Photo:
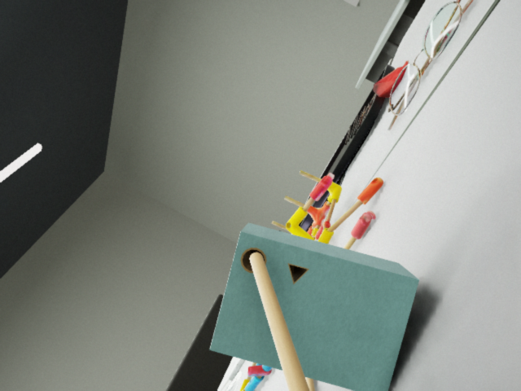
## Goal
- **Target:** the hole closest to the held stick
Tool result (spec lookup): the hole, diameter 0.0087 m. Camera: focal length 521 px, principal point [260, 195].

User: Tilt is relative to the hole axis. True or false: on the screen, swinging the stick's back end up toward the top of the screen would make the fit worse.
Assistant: False
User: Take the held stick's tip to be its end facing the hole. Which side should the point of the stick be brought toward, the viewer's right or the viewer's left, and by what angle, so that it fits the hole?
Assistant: The viewer's right, 12°
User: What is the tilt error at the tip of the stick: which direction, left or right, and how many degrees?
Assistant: Left, 12°
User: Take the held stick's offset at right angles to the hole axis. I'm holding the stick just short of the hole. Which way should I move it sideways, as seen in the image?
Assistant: Left.
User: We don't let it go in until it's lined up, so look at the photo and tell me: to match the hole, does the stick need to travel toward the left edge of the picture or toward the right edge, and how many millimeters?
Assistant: Toward the left edge, 2.0 mm
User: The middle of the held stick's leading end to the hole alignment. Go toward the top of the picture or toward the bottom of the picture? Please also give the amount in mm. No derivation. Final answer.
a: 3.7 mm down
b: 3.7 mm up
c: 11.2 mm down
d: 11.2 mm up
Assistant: a
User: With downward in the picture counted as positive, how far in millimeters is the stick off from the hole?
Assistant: -3.7 mm
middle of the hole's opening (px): [253, 260]
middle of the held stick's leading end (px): [255, 257]
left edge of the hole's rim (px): [242, 260]
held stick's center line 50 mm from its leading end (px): [283, 343]
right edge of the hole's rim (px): [264, 260]
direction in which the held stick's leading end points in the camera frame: [-0.16, -0.35, 0.92]
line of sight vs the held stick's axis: 29°
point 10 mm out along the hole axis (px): [251, 264]
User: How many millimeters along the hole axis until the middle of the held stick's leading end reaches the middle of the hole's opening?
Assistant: Hard to tell when looking along the axis: about 11 to 32 mm. A look from the side would settle it.
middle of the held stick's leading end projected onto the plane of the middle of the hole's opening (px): [258, 251]
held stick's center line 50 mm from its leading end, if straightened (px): [243, 287]
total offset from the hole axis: 4.2 mm
